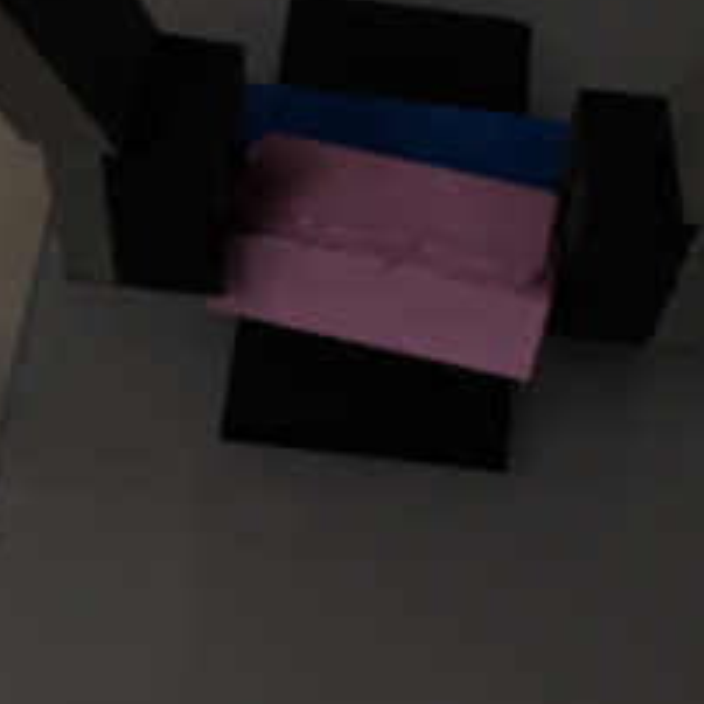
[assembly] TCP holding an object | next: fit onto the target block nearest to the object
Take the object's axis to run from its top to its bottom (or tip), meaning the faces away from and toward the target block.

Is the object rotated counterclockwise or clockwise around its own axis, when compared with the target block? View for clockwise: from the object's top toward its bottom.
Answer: Clockwise
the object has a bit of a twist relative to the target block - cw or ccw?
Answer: cw
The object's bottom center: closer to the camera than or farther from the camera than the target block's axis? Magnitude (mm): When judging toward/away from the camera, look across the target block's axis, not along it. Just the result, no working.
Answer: 21.4 mm closer
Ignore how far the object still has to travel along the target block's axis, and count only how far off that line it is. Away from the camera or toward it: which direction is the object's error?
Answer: Toward the camera.
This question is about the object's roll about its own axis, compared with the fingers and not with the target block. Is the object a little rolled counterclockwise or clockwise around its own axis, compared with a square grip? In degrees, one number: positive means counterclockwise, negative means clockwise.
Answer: -9.6
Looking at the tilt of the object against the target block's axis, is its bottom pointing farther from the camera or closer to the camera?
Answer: Closer
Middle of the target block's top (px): (399, 148)
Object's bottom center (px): (383, 295)
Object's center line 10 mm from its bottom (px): (395, 212)
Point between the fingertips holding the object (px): (385, 282)
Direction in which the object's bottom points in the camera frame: [-0.11, 0.67, 0.73]
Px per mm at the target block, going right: 9.0
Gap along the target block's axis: 4.0 mm
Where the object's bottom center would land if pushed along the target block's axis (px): (381, 315)
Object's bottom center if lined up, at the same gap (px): (402, 125)
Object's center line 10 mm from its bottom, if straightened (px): (392, 239)
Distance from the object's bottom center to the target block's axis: 21.4 mm
